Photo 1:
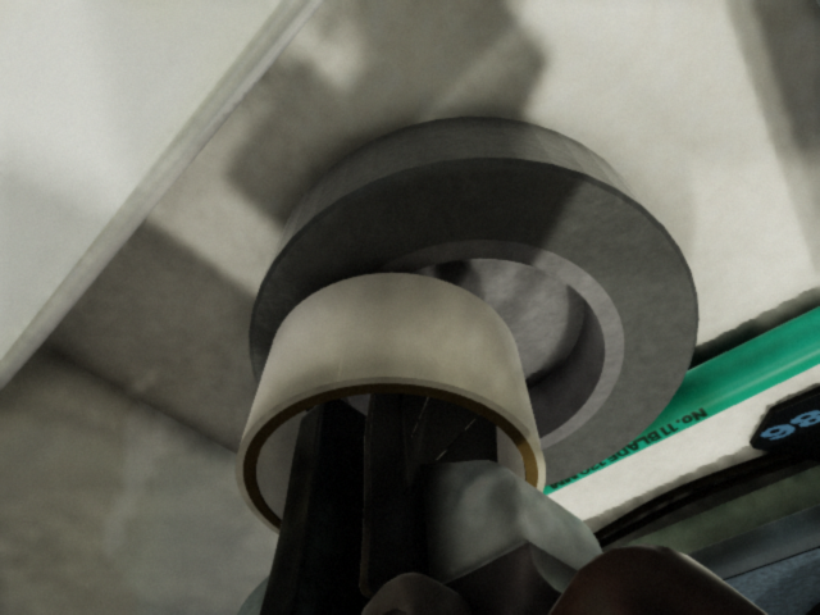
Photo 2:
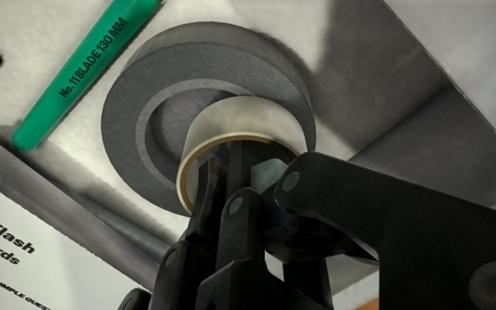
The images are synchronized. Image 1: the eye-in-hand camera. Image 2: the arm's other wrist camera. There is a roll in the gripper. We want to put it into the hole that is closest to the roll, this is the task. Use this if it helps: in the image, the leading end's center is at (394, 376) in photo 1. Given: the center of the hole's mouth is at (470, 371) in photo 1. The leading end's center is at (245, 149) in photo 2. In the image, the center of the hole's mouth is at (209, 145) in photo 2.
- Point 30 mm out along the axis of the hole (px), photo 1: (491, 520)
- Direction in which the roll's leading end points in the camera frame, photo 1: [0.00, -0.60, 0.80]
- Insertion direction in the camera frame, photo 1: [0.00, -0.59, 0.81]
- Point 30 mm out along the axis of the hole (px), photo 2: (200, 199)
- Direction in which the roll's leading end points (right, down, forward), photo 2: [0.01, -0.58, 0.81]
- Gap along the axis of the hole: 0.0021 m
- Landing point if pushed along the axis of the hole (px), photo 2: (245, 146)
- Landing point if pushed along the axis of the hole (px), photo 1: (395, 368)
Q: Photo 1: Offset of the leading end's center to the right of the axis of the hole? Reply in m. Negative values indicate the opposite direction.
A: -0.0139
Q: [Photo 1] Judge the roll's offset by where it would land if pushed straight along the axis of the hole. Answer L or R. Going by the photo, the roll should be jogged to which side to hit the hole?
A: R
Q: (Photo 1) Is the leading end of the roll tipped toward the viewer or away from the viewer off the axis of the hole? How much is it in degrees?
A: 1 deg toward
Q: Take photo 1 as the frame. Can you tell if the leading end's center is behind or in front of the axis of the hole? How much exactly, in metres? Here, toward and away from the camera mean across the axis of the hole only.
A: 0.0018 m in front
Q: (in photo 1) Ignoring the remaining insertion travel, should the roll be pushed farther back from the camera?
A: Yes.
